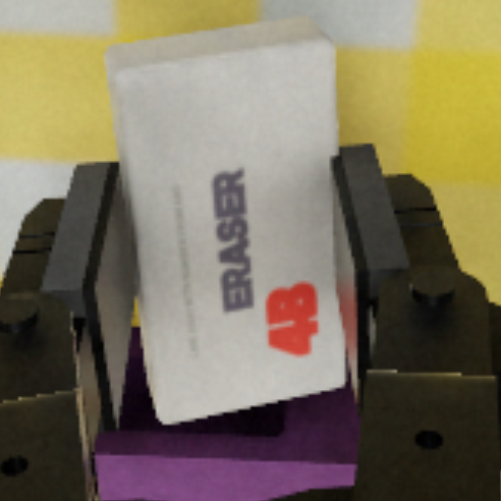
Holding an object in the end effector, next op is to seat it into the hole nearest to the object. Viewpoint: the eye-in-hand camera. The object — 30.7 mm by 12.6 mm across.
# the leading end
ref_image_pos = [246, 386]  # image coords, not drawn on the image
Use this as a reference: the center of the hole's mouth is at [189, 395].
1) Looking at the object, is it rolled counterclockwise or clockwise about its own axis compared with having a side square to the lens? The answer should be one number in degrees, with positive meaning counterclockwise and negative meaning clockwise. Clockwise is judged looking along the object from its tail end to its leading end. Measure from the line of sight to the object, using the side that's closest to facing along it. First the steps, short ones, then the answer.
Across its leading end, its midline runs from [153, 406] to [336, 367]
Square to the camera, that would run from [152, 394] to [340, 378]
So it's rolled about 11° counterclockwise
=> 11
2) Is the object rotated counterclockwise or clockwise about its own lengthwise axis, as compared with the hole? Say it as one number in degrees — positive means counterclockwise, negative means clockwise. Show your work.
Across its leading end, its midline runs from [153, 406] to [336, 367]
Matched to the hole, that would run from [153, 386] to [341, 386]
So it's rolled about 19° counterclockwise
=> 19
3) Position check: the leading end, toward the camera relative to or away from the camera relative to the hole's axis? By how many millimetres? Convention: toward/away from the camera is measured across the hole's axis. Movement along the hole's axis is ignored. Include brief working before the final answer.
Leading end at [246, 386], hole at [189, 395]
Gap along the axis ≈ 5.5 mm
Pushed straight in, it lands at [248, 403]
Its miss has a component of 16.1 px toward the camera
Scale that way ≈ 5.31 px/mm
Offset = 16.1 / 5.31 = 3.0 mm
=> Toward, 3.0 mm
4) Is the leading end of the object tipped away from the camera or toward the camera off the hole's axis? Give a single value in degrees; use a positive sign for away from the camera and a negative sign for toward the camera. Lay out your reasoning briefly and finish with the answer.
If it were straight, the object would be seen about 30° from end-on
It's seen about 53° from end-on
Its tail end leans 53 - 30 = 23° away from the camera, so its leading end points toward the camera
=> -23
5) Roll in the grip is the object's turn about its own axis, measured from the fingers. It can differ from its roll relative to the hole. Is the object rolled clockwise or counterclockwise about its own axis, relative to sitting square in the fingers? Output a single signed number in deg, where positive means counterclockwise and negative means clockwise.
13
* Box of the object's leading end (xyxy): [146, 346, 349, 430]
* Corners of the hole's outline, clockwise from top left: [101, 355], [287, 361], [284, 437], [88, 429]
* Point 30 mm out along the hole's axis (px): [172, 291]
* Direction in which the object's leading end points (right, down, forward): [0.07, 0.89, 0.44]
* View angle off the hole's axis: 30 degrees
